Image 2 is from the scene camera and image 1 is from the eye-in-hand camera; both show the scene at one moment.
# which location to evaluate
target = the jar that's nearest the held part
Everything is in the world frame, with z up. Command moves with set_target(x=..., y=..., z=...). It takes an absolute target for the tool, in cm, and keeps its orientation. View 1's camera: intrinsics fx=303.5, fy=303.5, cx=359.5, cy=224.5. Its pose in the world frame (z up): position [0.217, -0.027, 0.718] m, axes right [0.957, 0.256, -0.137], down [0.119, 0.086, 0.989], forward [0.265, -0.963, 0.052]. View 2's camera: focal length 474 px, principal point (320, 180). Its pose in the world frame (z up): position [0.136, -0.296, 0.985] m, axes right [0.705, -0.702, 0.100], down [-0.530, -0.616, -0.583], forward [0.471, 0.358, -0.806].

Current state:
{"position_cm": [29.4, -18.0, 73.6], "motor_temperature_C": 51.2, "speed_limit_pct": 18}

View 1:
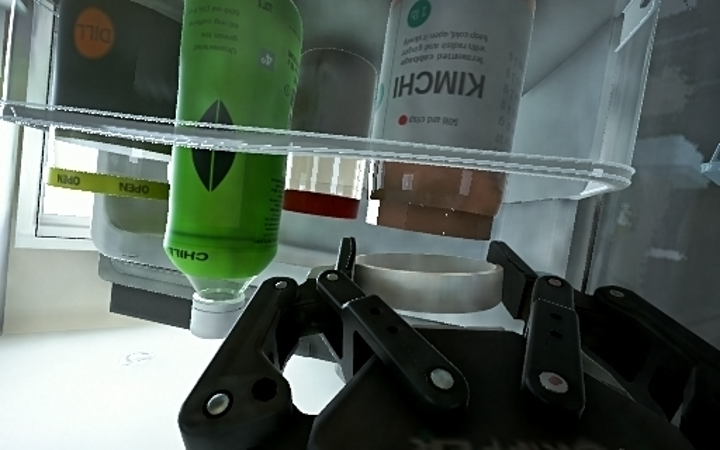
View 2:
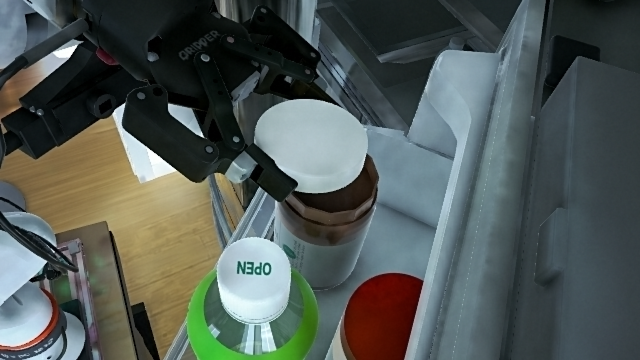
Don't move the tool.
set_target(x=29.4, y=-18.0, z=73.6)
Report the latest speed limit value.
18%
